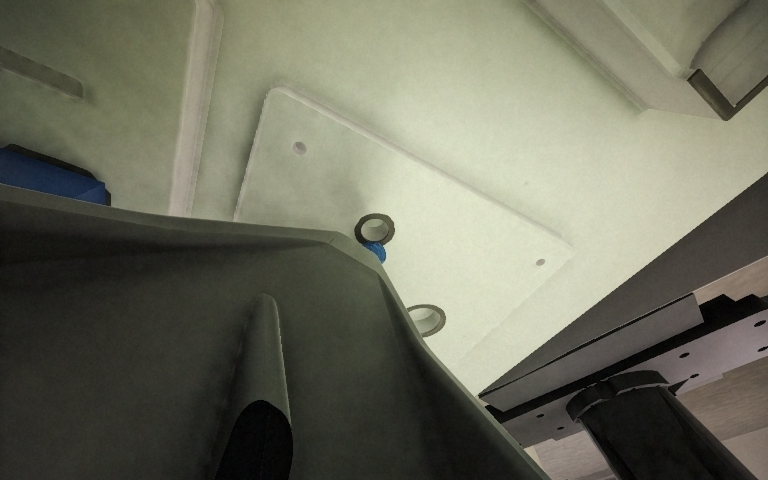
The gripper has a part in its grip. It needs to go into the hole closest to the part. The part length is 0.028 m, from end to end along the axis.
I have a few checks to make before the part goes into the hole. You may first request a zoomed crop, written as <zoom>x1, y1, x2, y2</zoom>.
<zoom>320, 200, 420, 300</zoom>
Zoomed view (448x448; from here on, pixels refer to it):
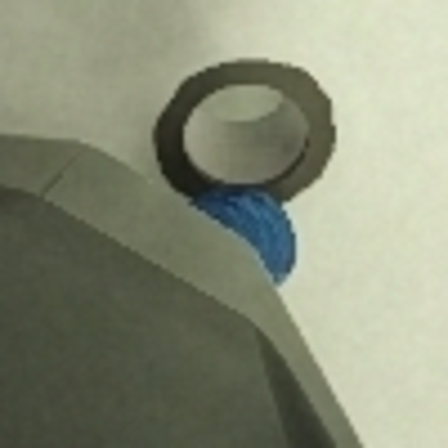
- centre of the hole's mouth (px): (246, 139)
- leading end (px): (239, 243)
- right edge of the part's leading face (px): (297, 241)
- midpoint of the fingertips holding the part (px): (54, 305)
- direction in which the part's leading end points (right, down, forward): [0.29, -0.16, 0.94]
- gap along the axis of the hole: 4.5 mm
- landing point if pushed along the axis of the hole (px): (236, 206)

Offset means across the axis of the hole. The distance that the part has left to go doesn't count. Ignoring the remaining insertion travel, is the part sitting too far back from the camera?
Yes.

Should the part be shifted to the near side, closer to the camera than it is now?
Yes

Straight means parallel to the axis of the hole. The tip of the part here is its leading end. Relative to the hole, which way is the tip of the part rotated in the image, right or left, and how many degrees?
Right, 20 degrees

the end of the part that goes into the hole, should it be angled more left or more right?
left

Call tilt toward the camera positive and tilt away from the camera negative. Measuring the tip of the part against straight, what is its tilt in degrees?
-26°
